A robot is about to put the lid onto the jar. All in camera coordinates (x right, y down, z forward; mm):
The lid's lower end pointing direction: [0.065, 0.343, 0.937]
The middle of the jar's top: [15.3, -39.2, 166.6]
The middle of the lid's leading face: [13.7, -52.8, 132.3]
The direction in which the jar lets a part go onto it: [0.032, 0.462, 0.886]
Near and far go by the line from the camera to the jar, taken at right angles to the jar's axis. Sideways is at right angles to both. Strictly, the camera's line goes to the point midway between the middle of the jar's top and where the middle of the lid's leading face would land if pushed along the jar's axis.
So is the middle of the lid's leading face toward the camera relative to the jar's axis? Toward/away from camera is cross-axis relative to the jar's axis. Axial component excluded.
Yes
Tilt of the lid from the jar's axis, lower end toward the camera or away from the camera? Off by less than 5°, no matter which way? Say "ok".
Away
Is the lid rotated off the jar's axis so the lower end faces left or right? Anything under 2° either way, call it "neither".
neither
